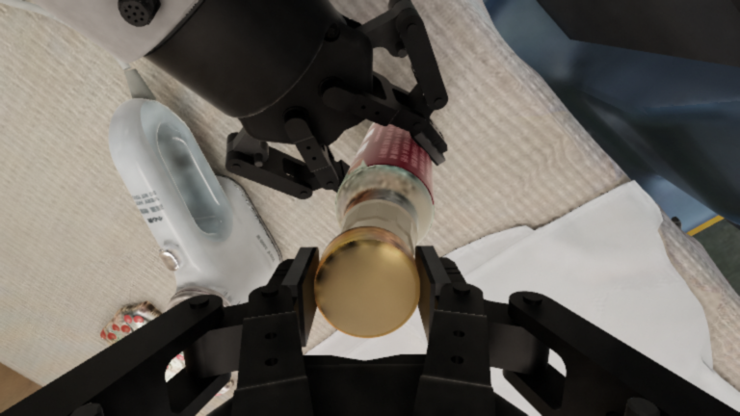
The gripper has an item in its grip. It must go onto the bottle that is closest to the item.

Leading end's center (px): (367, 272)
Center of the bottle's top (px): (375, 249)
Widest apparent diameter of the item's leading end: 97 px
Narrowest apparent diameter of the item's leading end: 90 px
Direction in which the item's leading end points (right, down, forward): [0.00, -0.22, 0.98]
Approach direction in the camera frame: [0.12, -0.45, 0.89]
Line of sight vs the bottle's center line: 33°
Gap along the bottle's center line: 14.6 mm
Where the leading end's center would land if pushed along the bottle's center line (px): (371, 253)
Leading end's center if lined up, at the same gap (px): (371, 268)
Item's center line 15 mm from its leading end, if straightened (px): (362, 295)

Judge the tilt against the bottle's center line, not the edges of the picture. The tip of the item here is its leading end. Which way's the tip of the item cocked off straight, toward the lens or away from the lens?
Away

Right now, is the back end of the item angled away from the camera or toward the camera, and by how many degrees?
Toward the camera, 15 degrees

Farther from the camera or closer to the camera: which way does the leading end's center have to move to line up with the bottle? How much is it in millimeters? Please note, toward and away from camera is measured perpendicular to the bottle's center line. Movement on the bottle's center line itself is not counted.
Closer, 2.3 mm

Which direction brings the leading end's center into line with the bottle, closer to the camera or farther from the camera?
Closer

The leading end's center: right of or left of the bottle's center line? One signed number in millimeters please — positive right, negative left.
-1.4

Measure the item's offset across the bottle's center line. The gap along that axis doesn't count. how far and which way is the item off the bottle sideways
1.4 mm left
